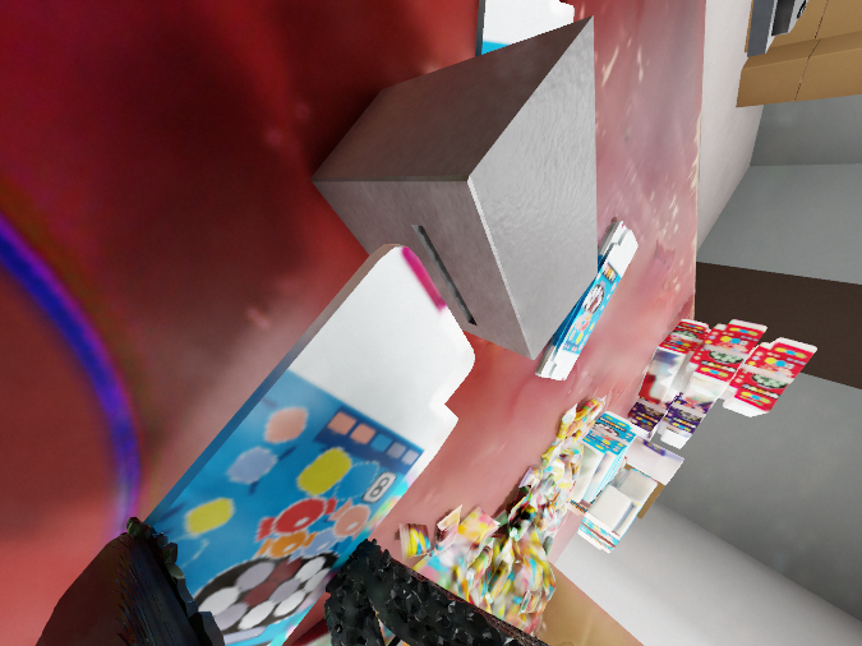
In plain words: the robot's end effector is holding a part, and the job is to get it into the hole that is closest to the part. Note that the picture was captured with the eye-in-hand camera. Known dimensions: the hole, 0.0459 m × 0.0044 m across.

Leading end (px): [445, 308]
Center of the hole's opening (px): [449, 283]
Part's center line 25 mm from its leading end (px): [372, 398]
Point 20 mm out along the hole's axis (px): [410, 335]
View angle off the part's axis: 73°
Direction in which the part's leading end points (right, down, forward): [0.64, -0.77, 0.03]
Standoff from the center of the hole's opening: 15.8 mm
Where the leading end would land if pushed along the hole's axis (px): [488, 252]
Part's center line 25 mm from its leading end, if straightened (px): [376, 401]
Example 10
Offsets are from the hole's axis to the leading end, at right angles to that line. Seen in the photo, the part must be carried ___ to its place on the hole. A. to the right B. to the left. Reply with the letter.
B
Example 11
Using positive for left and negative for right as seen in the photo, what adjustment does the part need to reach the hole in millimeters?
+3.1 mm
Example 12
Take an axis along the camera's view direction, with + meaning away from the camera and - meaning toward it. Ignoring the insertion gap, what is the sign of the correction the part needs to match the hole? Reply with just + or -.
+
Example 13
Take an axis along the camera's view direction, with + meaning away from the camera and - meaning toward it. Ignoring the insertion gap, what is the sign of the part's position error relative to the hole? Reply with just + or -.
-
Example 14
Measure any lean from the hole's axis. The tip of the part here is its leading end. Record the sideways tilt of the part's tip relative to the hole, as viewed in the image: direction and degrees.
Right, 2°
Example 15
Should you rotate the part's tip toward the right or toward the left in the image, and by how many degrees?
Toward the left, 2°
